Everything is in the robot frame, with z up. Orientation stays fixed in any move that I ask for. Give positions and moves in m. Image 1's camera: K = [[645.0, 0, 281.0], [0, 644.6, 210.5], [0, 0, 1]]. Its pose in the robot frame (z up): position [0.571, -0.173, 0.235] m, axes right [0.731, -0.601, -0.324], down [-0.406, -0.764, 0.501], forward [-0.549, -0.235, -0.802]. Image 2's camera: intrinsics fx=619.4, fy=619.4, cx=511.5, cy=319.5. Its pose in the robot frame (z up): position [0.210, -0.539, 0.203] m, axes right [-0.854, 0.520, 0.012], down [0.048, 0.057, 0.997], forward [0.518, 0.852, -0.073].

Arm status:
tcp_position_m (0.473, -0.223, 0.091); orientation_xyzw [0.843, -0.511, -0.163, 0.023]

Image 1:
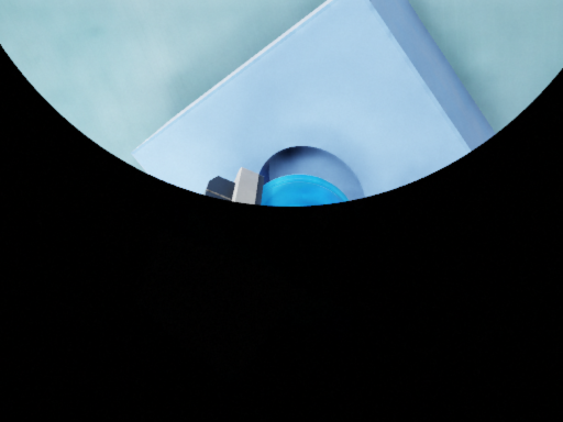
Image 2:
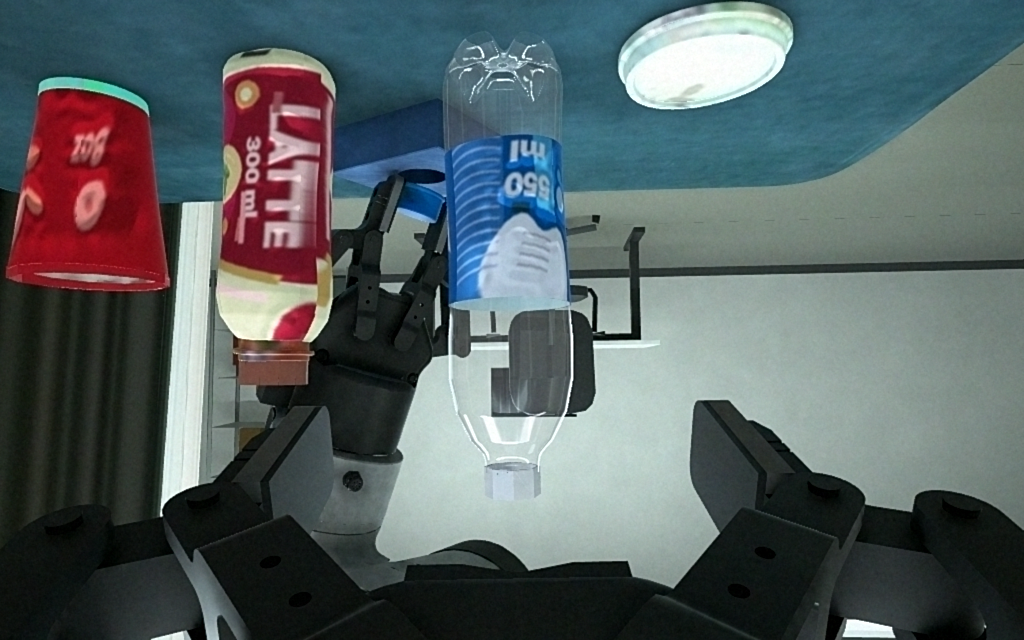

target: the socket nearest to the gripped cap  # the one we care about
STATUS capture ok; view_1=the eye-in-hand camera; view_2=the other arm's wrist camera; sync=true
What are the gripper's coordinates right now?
(0.473, -0.223, 0.091)
